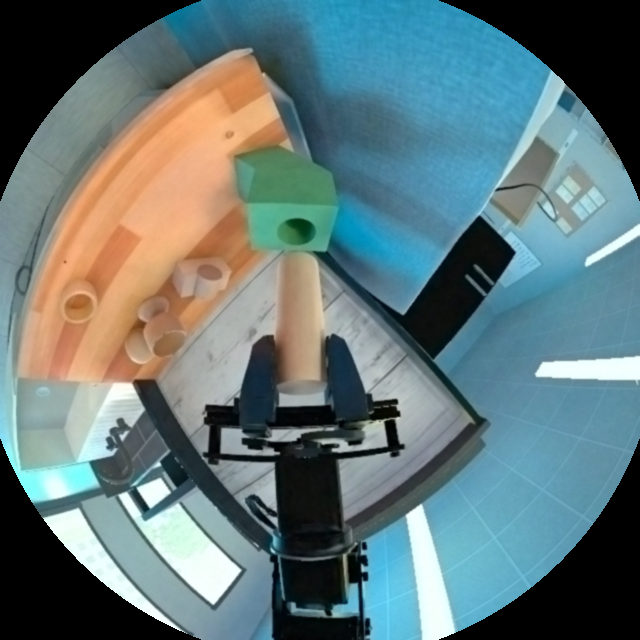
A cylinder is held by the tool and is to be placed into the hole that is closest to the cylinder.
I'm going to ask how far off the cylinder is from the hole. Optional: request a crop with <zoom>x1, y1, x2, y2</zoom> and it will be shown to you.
<zoom>160, 210, 390, 440</zoom>
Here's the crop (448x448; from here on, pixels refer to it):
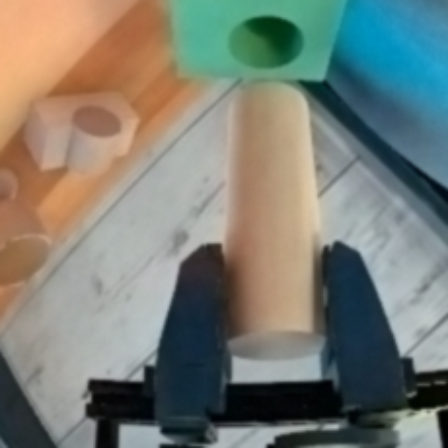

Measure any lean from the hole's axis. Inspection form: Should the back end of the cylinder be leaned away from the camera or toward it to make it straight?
The back end should be leaned 9° away from the camera.

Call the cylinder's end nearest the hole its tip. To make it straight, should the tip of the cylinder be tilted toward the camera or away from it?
The tip should be tilted 9° toward the camera.

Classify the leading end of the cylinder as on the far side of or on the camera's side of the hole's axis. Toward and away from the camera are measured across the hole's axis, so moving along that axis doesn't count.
Far side
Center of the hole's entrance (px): (266, 43)
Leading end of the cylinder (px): (268, 110)
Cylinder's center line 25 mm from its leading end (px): (270, 162)
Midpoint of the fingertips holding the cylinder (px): (273, 260)
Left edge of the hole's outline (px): (227, 45)
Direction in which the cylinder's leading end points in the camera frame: [-0.08, -0.84, 0.54]
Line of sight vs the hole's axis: 45°
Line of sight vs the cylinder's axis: 44°
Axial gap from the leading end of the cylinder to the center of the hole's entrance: 27.3 mm
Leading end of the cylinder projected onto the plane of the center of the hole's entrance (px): (267, 57)
